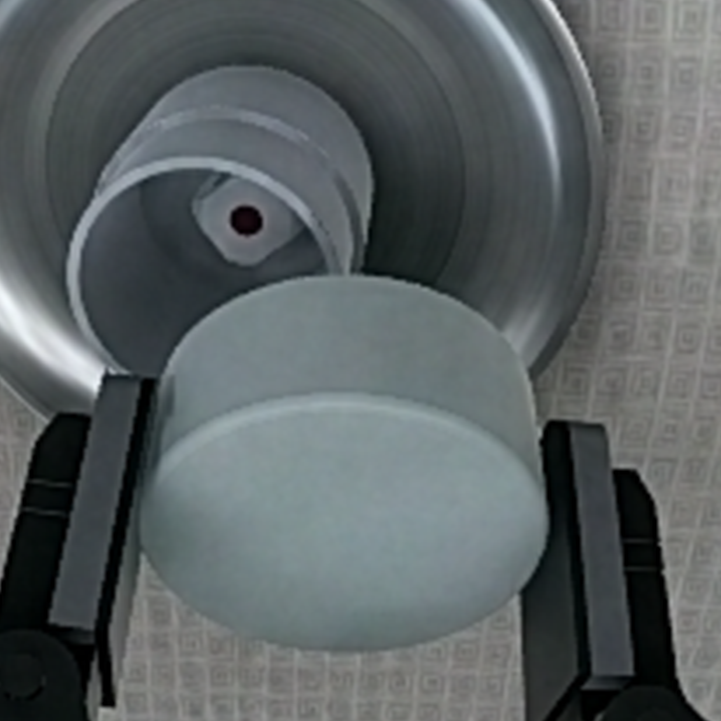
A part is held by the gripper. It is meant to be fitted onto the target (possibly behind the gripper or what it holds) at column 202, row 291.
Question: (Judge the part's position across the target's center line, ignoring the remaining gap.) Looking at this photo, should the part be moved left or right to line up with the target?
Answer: It should be moved left.
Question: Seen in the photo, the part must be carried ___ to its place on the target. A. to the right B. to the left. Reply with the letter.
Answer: B
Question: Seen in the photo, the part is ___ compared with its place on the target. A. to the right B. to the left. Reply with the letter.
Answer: A
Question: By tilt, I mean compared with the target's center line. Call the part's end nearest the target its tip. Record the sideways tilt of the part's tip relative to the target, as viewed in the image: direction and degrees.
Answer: Left, 7°
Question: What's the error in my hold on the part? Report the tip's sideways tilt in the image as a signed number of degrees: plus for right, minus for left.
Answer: -7°
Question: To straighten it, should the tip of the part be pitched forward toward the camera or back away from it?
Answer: The tip should be pitched back away from the camera.
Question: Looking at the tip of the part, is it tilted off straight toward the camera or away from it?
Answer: Toward
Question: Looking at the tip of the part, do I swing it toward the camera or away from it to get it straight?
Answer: Away
